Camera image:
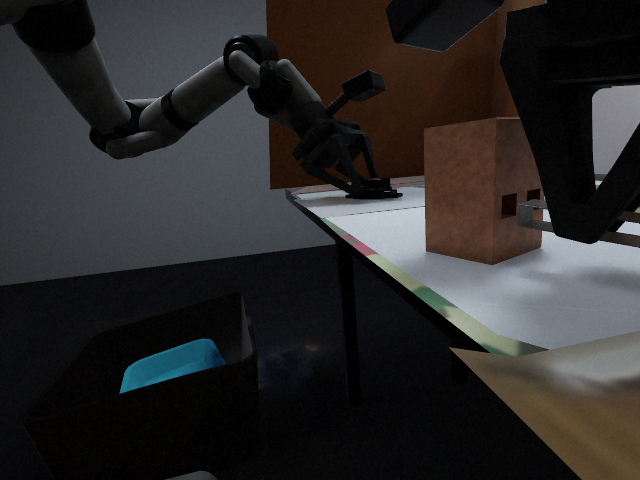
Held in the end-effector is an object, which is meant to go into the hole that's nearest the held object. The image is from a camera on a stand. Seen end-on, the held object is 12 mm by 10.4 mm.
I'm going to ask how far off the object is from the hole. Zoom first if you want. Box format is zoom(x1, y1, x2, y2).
zoom(460, 120, 630, 290)
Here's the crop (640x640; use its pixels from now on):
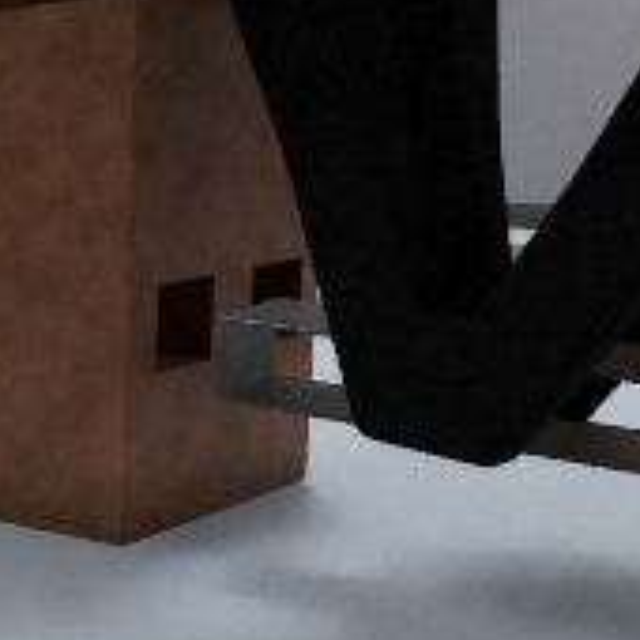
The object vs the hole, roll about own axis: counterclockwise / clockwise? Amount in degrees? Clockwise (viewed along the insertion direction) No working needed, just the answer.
counterclockwise, 5°
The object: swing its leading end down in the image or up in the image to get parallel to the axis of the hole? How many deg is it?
down, 4°
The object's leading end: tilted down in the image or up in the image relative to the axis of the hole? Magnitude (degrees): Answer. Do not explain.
up, 4°
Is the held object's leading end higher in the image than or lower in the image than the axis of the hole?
lower
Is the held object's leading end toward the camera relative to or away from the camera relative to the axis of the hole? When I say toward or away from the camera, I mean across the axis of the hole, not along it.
toward
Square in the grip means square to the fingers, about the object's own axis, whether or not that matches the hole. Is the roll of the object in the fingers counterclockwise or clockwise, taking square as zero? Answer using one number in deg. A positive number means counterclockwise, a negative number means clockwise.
7
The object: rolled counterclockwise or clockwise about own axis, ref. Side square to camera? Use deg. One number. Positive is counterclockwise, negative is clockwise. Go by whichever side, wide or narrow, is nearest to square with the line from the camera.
17
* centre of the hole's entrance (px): (185, 323)
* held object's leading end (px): (244, 348)
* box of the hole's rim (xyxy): [155, 274, 214, 374]
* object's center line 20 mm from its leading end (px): (427, 375)
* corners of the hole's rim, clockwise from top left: (157, 285), (214, 274), (211, 359), (155, 374)
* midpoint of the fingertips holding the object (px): (457, 443)
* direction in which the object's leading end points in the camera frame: [-0.55, -0.21, 0.81]
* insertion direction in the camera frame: [-0.54, -0.14, 0.83]
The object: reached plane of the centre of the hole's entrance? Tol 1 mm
no
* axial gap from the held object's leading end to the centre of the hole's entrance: 10.4 mm
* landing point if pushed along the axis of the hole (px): (163, 342)
